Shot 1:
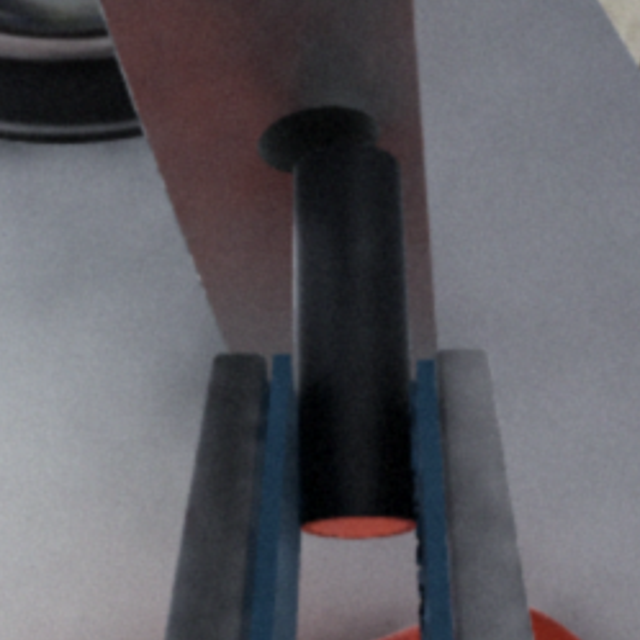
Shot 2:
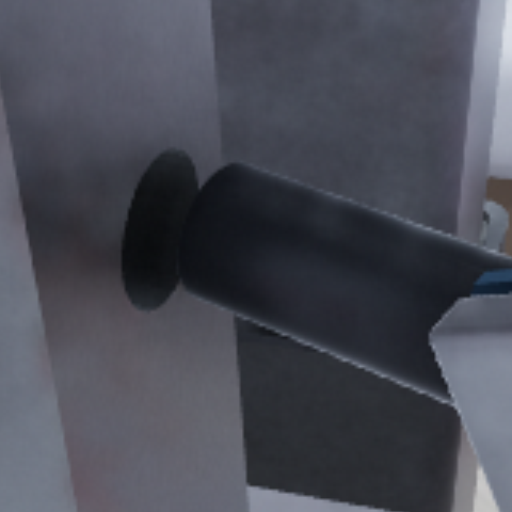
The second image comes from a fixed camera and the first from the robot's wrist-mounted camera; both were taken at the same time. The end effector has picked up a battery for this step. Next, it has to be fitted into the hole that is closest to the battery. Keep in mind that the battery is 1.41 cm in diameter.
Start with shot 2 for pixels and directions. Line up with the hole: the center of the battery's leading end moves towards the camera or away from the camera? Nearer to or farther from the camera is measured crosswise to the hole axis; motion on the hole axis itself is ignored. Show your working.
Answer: Shot 2: leading end at [203, 223], hole at [162, 230]
Shot 1: leading end at [347, 157], hole at [318, 141]
Let g be the gap along the axis, d the offset away from shot 2's camera, and s the offset downward in shot 2
s ≈ -1.5 mm
In shot 2 it looks 3.9 mm out along the axis: 0.91 g + 0.42 d = 3.9
In shot 1 it looks 3.3 mm across the axis (right is positive): 0.79 d - 0.61 s = 3.3
Solving: g = 2.9 mm, d = 3.0 mm
So: towards

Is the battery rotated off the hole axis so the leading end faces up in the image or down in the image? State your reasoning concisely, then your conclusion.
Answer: Leading end at [203, 223]
20 mm back along its center line: [382, 293]
If it were straight, that would be at [396, 263]
The difference has a component of 31.8 px down in the image
At about 10.8 px/mm, that's 31.8 / 10.8 = 2.9 mm
Its back end leans asin(2.9 / 20) = 8° that way, so its leading end points up in the image
So: up

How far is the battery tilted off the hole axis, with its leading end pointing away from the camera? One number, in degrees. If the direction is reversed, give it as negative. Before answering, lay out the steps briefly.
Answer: If it were straight, the battery would be seen about 66° from end-on
It's seen about 63° from end-on
Its back end leans 66 - 63 = 3° towards the camera, so its leading end points away from the camera
So: 3

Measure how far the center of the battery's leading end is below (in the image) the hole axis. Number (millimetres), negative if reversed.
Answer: -1.5
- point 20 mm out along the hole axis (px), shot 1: [342, 271]
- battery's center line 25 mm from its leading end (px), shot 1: [352, 332]
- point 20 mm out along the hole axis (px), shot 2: [354, 271]
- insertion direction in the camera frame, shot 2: [-0.86, -0.22, 0.46]
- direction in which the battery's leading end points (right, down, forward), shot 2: [-0.79, -0.36, 0.50]
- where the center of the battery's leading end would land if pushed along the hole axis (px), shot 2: [177, 218]
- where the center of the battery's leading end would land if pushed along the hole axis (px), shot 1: [343, 140]
